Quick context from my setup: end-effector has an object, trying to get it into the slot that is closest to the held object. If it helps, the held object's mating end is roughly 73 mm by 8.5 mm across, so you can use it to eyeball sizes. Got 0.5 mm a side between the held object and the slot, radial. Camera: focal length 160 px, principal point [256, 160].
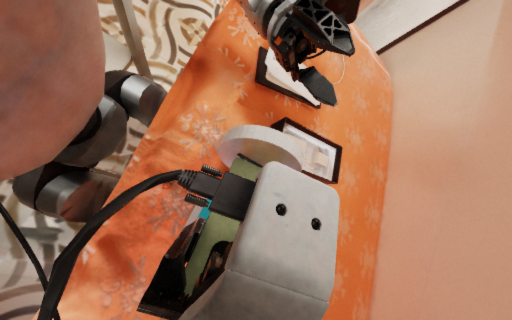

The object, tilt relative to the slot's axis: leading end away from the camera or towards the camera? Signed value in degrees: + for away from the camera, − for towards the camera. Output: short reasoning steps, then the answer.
If it were straight, the object would be seen about 64° from end-on
It's seen about 52° from end-on
Its rear end leans 64 - 52 = 12° towards the camera, so its leading end points away from the camera
Answer: 12
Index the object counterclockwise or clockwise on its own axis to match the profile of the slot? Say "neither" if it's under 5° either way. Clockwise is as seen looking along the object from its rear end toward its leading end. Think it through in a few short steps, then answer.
Across its leading end, its midline runs from [237, 158] to [277, 176]
Matched to the slot, that would run from [239, 155] to [273, 178]
So it's rolled about 15° counterclockwise
Answer: clockwise
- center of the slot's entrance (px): [258, 165]
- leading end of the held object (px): [257, 167]
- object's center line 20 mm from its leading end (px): [254, 178]
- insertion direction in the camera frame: [0.26, -0.84, 0.48]
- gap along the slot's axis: 5.7 mm
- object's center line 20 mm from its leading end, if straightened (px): [253, 179]
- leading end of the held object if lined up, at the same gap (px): [257, 168]
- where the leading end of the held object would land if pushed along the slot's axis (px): [258, 164]
